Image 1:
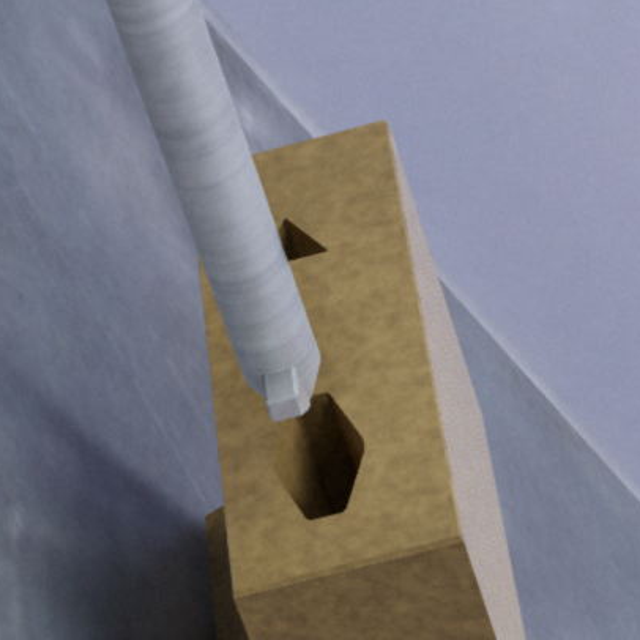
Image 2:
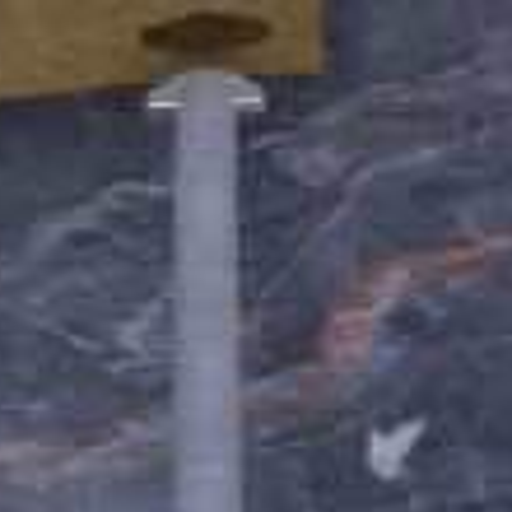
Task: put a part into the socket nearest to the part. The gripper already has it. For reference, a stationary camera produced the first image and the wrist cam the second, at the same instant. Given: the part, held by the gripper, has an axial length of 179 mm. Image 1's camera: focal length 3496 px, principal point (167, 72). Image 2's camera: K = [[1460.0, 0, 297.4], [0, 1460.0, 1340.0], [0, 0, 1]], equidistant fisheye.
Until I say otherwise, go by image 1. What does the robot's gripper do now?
It's lined up and straight, so push it straight in.
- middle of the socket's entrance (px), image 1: (318, 455)
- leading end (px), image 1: (293, 398)
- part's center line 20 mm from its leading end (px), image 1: (234, 231)
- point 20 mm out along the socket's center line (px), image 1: (259, 294)
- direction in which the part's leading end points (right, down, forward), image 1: [0.27, 0.76, 0.58]
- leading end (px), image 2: (205, 73)
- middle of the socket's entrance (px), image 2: (205, 33)
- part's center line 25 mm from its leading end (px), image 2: (205, 220)
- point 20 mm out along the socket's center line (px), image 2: (207, 143)
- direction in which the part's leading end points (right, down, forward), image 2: [-0.03, -0.99, -0.12]
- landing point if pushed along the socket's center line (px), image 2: (204, 35)
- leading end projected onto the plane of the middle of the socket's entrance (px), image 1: (314, 455)
